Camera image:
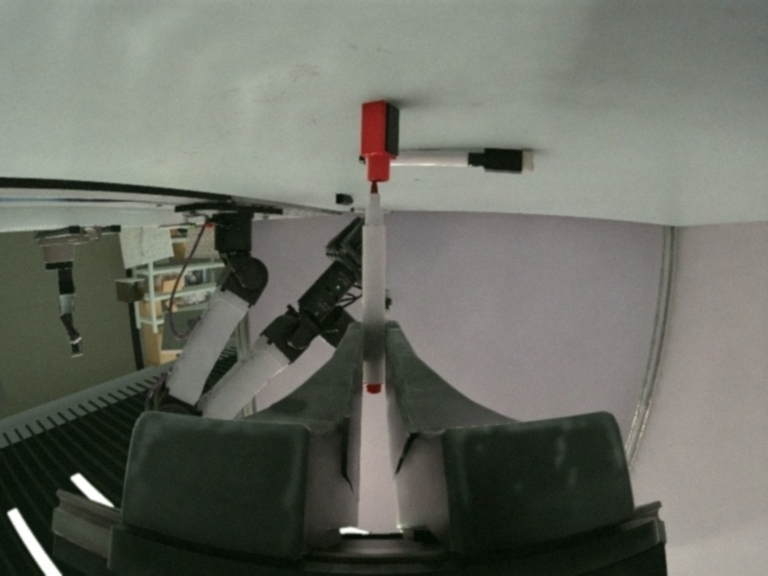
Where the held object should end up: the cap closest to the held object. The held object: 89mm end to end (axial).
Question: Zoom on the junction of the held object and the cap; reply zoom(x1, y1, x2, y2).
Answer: zoom(330, 160, 430, 260)
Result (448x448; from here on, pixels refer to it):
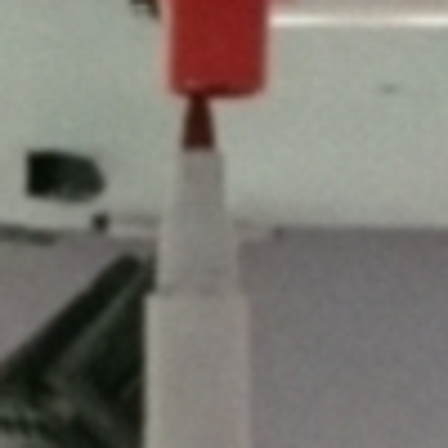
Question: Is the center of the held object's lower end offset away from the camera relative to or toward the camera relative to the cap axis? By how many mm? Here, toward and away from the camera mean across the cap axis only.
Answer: Can't tell exactly from this view: probably between 11 mm toward and 0 mm. I'd look again from closer, or from another side.
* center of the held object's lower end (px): (198, 96)
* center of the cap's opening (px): (216, 92)
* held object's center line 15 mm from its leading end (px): (197, 259)
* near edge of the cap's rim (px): (217, 85)
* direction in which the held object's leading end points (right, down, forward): [0.00, -0.99, -0.13]
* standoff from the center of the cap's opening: 1 mm
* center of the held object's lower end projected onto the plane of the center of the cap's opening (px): (198, 87)
